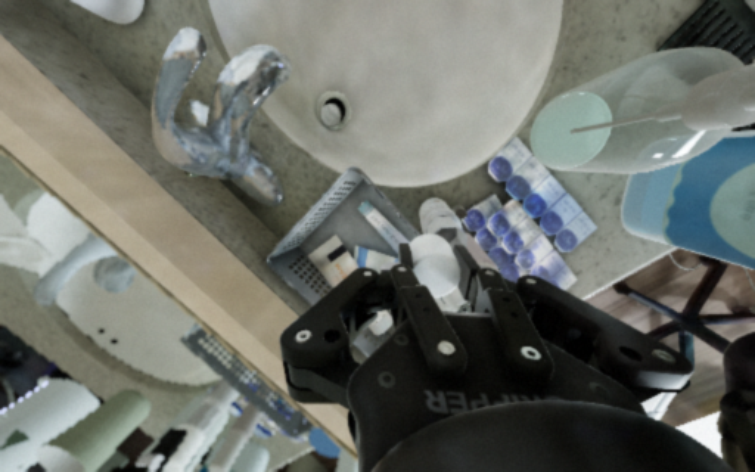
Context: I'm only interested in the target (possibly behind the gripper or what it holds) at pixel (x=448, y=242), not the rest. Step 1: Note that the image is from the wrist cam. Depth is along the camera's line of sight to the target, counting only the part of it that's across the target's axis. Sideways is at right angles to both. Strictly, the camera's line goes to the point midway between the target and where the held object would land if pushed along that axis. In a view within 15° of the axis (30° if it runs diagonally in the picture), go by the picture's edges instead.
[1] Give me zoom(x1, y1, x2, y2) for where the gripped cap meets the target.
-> zoom(350, 180, 500, 330)
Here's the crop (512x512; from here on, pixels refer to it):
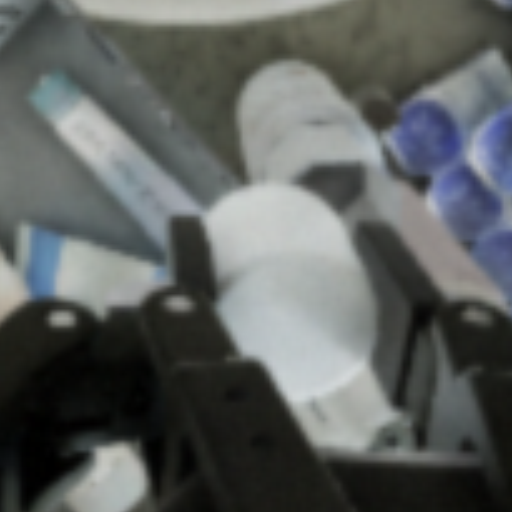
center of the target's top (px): (337, 213)
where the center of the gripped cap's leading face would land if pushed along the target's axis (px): (265, 244)
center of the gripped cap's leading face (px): (267, 251)
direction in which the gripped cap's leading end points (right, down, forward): [0.07, -0.36, 0.93]
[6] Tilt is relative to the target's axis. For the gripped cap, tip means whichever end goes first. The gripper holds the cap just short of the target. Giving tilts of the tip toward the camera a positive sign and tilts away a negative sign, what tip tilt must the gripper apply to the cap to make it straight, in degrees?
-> -5°
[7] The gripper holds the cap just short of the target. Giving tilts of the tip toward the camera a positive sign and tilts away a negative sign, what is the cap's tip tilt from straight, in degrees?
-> +5°
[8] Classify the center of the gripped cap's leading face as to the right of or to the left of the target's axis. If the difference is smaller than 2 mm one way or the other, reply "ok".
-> left
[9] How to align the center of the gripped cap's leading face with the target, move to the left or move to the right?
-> right
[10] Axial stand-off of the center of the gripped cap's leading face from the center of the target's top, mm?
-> Unclear at this size: probably 0 to 15 mm. A closer look would settle it.
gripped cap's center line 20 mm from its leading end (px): (280, 294)
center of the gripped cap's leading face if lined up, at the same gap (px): (340, 220)
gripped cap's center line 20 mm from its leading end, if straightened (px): (275, 288)
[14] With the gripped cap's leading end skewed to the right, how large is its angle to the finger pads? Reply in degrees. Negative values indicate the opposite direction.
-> +1
